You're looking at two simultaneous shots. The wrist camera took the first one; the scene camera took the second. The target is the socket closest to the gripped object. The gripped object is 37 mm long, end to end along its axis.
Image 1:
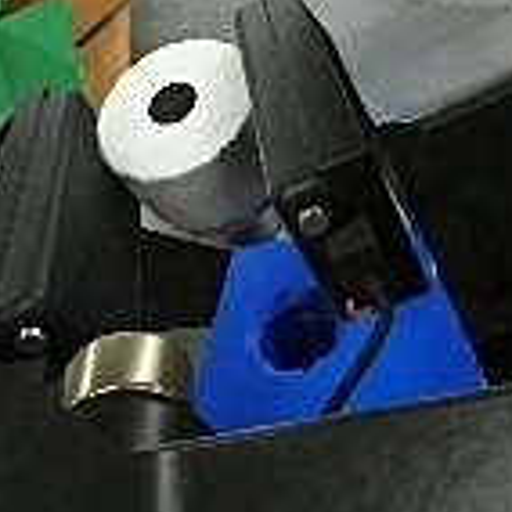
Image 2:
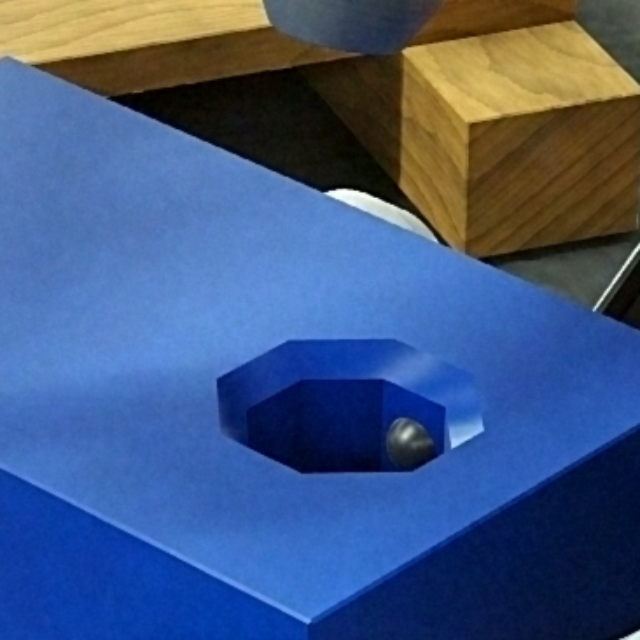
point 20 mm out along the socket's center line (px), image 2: (353, 193)
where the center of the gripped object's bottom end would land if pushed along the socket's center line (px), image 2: (331, 392)
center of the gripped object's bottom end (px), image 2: (336, 36)
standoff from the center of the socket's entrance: 33.1 mm
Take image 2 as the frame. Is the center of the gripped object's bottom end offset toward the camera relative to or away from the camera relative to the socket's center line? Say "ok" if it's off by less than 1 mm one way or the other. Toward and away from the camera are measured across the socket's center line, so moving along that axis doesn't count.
away
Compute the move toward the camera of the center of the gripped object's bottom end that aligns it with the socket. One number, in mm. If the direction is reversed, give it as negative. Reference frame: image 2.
2.1
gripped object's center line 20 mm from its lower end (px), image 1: (216, 163)
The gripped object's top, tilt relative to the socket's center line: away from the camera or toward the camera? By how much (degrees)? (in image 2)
14° away
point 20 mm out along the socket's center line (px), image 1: (265, 266)
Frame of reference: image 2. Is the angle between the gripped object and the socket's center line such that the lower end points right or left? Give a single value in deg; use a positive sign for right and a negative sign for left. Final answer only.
-10
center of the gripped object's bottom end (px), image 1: (256, 220)
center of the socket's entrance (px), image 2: (350, 405)
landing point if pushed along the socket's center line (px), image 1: (305, 330)
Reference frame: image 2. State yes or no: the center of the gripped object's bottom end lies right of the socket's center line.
no
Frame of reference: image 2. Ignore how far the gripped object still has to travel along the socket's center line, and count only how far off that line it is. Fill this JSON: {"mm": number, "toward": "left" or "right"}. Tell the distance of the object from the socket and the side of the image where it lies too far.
{"mm": 1.6, "toward": "left"}
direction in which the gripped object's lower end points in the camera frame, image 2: [-0.19, 0.92, 0.34]
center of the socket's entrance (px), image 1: (294, 329)
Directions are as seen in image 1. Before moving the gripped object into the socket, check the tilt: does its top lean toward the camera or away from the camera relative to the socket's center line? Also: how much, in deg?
16° toward
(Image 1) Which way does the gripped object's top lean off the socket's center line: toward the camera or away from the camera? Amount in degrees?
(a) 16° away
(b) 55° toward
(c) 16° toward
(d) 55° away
c
